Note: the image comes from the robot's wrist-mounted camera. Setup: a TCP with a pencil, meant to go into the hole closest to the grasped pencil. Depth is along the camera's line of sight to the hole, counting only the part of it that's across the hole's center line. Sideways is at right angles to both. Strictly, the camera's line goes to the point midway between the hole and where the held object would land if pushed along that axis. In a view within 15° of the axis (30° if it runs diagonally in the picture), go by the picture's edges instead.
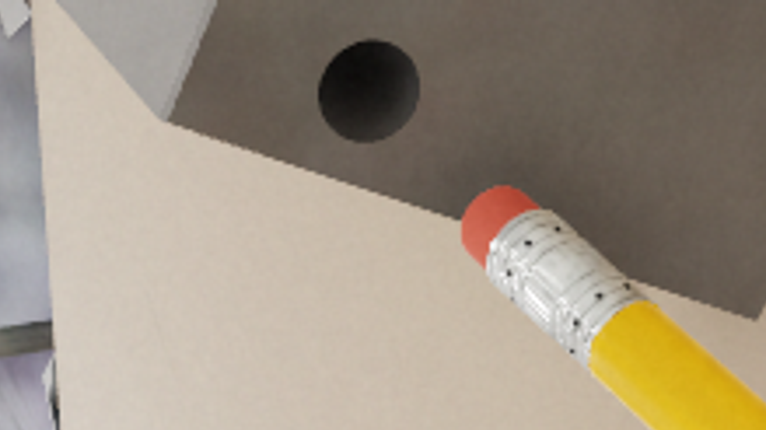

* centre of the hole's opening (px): (370,92)
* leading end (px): (491,219)
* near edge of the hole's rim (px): (334,56)
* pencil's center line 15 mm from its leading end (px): (611,329)
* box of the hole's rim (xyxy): [318, 39, 419, 142]
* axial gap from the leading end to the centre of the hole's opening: 13.3 mm
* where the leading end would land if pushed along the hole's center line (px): (407,136)
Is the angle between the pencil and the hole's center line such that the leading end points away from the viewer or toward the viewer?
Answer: toward
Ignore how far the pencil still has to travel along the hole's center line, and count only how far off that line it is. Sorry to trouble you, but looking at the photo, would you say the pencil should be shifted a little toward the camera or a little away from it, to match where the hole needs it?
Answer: toward
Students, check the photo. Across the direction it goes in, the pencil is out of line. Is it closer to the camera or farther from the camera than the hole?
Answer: Farther
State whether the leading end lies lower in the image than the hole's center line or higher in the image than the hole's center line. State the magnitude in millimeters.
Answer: 0.5 mm lower
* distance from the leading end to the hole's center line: 5.2 mm
